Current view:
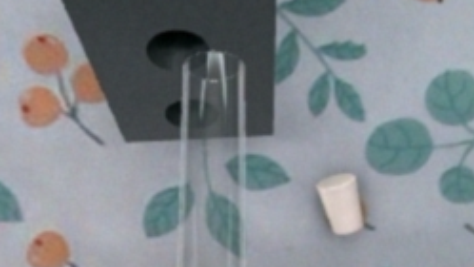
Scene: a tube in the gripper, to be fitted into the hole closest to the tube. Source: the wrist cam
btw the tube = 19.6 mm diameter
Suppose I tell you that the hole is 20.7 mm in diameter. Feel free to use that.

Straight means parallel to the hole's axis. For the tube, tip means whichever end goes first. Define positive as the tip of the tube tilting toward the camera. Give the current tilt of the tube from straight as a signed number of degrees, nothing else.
9.5
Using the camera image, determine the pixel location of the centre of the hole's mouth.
(178, 51)
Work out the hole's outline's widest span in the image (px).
64 px
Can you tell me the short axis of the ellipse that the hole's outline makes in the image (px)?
42 px
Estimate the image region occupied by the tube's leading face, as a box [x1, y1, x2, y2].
[183, 50, 244, 80]
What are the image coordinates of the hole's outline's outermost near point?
(177, 29)
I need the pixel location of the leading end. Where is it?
(213, 66)
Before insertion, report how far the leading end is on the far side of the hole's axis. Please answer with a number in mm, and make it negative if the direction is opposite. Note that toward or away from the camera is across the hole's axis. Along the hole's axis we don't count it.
1.3
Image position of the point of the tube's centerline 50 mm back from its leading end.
(212, 217)
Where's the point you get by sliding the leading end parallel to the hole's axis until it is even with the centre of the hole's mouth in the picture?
(213, 55)
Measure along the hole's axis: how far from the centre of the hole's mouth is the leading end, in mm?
4.5 mm
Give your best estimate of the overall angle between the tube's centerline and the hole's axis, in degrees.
9.5°
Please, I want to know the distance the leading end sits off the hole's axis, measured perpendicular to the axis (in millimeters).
11.7 mm
